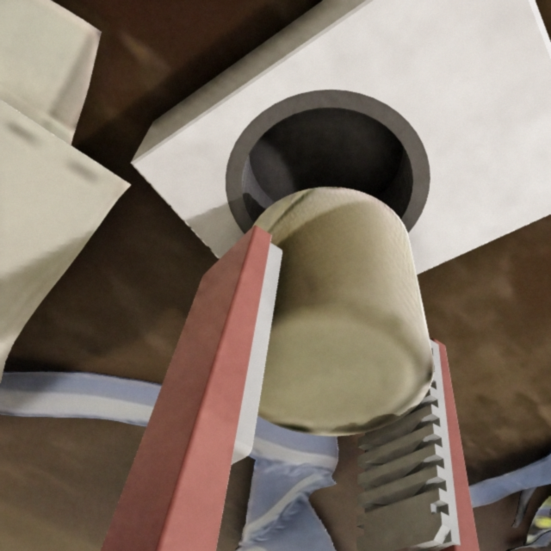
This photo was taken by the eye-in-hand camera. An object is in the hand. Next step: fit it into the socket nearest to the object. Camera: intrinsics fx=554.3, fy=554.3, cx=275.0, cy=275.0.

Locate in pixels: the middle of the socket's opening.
[326, 189]
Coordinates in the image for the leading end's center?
[327, 252]
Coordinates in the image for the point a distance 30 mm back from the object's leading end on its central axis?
[329, 350]
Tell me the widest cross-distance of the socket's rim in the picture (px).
172 px
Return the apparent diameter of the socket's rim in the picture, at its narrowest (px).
149 px
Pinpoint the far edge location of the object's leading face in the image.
[329, 309]
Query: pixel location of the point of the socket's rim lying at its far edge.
[328, 257]
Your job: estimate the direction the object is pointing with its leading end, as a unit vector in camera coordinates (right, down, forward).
[0.06, -0.66, 0.75]
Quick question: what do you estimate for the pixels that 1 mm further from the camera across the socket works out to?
3.9
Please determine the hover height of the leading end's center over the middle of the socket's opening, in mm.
6 mm
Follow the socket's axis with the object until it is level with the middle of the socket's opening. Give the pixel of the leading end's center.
[326, 238]
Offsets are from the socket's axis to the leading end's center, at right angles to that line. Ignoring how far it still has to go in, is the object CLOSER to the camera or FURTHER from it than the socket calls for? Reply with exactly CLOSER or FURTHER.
FURTHER
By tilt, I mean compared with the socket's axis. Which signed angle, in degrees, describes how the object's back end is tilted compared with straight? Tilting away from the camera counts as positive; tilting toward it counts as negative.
+2.8°
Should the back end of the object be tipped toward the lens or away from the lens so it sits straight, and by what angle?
Toward the lens, 2.8°
